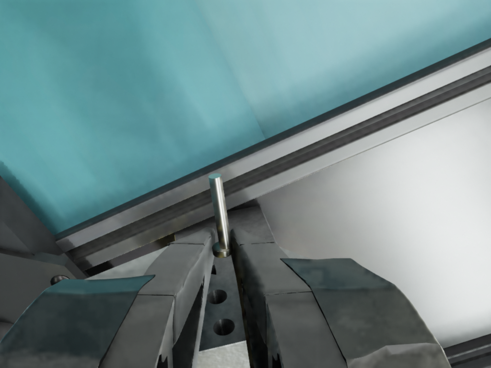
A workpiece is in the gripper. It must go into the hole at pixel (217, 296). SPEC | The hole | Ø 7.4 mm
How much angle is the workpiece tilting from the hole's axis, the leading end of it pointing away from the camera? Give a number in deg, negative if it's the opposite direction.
-7

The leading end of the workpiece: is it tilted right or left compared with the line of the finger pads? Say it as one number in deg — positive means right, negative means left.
7

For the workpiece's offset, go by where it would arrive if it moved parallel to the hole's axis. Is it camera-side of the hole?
Yes.

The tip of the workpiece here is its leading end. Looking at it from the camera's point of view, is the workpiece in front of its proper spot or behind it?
front

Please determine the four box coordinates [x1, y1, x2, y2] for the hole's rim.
[207, 289, 227, 304]

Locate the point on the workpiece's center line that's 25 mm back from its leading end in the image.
(212, 184)

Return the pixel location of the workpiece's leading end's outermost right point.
(233, 251)

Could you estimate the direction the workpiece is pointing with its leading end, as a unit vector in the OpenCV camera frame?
[0.11, 0.91, 0.40]

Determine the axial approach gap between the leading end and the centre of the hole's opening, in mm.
23.4 mm

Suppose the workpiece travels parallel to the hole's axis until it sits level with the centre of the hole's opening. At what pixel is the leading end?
(231, 303)
